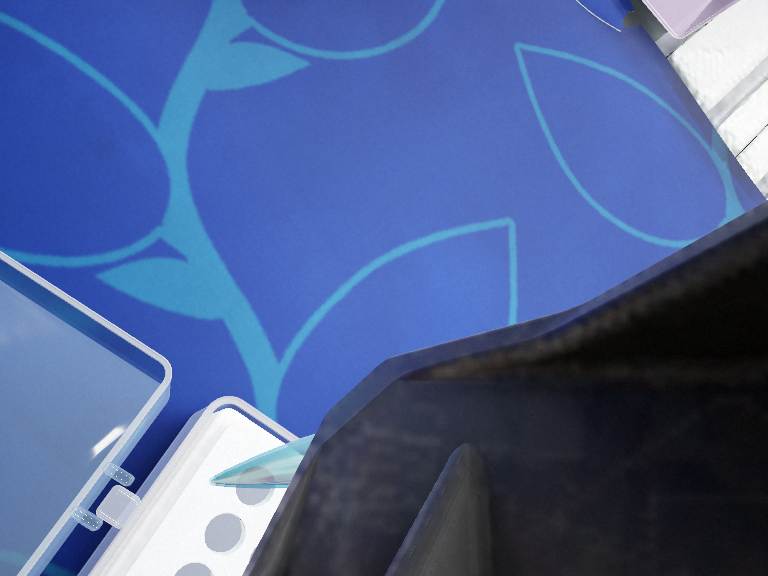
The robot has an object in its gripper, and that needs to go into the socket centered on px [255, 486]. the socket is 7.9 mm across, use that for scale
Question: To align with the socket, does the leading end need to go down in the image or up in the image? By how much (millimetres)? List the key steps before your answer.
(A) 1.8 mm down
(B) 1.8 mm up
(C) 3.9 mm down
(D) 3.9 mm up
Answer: Leading end at (212, 481), socket at (255, 486)
Gap along the axis ≈ 6.6 mm
Pushed straight in, it lands at (208, 478)
Its miss has a component of 9.3 px up in the image
Scale that way ≈ 5.19 px/mm
Offset = 9.3 / 5.19 = 1.8 mm
So: A

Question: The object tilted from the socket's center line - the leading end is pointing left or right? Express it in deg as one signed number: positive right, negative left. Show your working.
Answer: Leading end at (212, 481)
30 mm back along its center line: (275, 468)
If it were straight, that would be at (238, 495)
The difference has a component of 37.0 px right
At about 6.67 px/mm, that's 37.0 / 6.67 = 5.5 mm
Its rear end leans asin(5.5 / 30) = 11° that way, so its leading end points left
So: -11

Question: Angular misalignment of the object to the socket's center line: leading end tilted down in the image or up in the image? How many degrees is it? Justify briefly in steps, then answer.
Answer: Leading end at (212, 481)
30 mm back along its center line: (275, 468)
If it were straight, that would be at (238, 495)
The difference has a component of 25.9 px up in the image
At about 6.95 px/mm, that's 25.9 / 6.95 = 3.7 mm
Its rear end leans asin(3.7 / 30) = 7° that way, so its leading end points down in the image
So: down, 7 degrees
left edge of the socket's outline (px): (235, 487)
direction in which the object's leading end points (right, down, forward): [-0.53, 0.30, 0.79]
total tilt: 13 degrees
